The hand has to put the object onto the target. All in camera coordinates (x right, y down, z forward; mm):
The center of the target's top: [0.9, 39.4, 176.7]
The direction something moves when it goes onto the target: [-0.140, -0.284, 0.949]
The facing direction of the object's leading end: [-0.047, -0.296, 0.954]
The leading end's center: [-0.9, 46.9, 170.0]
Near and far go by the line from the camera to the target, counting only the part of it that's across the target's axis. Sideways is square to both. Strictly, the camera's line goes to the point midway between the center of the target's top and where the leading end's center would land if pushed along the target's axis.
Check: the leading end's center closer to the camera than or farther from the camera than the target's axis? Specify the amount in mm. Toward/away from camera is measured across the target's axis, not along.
farther, 4.5 mm
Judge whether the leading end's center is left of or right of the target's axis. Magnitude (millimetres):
left, 4.1 mm
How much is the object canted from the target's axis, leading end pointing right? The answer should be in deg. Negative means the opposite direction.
5
